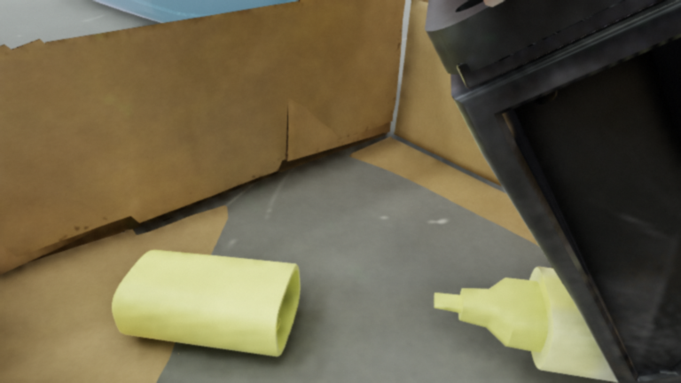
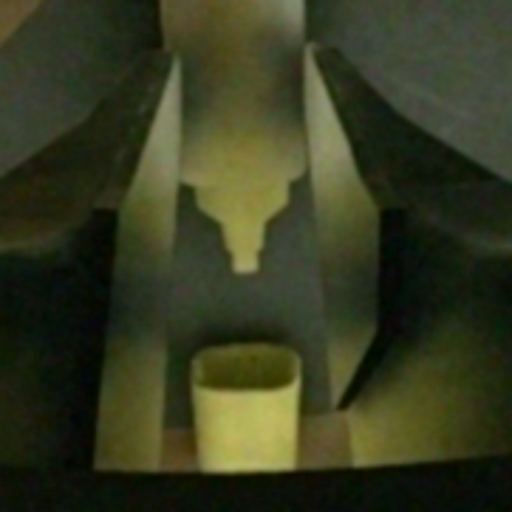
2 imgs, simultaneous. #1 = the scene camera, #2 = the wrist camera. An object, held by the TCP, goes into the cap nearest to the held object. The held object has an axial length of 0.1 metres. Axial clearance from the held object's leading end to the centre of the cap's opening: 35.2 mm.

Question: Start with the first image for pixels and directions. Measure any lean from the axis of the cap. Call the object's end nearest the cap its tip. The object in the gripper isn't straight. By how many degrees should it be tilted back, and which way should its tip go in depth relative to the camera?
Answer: 2.9°, tip away from the camera
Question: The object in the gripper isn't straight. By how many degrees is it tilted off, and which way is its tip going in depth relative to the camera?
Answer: 2.9°, tip toward the camera
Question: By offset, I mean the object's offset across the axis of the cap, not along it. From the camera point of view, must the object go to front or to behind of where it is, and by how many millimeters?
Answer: To behind, 6.8 mm
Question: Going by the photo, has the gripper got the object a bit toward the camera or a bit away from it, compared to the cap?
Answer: A bit toward the camera, 6.8 mm.
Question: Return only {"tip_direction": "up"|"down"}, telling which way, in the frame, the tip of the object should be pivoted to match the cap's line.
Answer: {"tip_direction": "down"}
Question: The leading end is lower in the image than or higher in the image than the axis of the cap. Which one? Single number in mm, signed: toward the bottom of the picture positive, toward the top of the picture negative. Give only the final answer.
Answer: -5.9
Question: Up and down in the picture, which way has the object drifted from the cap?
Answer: Up
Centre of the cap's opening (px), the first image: (288, 308)
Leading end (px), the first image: (434, 300)
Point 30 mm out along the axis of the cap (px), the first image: (409, 322)
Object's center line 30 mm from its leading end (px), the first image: (569, 320)
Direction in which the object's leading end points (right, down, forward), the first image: [-0.99, -0.13, 0.10]
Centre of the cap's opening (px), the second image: (245, 367)
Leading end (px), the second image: (245, 269)
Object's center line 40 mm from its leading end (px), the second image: (236, 77)
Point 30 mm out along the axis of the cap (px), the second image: (242, 262)
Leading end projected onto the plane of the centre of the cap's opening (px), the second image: (248, 396)
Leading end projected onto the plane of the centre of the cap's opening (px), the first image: (285, 283)
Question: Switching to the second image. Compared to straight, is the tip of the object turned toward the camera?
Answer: Yes
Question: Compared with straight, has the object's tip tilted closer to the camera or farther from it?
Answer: Closer to the camera.
